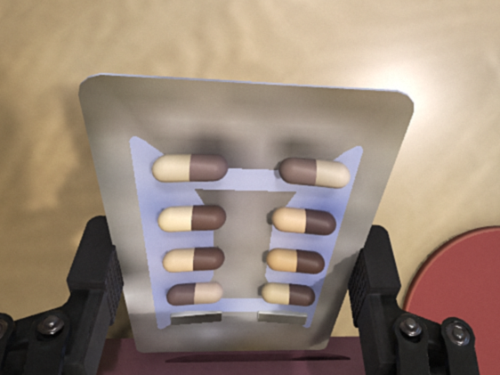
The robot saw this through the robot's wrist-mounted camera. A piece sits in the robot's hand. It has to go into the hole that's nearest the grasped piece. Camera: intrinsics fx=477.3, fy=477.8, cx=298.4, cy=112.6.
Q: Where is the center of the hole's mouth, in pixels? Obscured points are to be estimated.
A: [259, 357]
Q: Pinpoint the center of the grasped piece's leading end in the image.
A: [233, 351]
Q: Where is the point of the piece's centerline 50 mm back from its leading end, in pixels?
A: [240, 266]
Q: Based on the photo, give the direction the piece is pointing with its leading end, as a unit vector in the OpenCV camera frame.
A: [-0.12, 0.75, 0.65]
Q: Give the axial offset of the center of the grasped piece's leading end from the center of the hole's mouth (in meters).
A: 0.0031 m
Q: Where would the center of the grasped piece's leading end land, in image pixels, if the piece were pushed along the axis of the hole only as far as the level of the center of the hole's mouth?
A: [233, 356]
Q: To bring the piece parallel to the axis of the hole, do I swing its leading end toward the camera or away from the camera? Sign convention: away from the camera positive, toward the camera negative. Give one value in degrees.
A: -10
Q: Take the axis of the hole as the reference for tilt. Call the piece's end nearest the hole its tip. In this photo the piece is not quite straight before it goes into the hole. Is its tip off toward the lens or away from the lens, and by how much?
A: Away from the lens, 10°
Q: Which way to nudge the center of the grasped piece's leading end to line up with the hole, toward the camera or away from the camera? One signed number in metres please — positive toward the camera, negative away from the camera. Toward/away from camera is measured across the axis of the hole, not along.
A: -0.0004
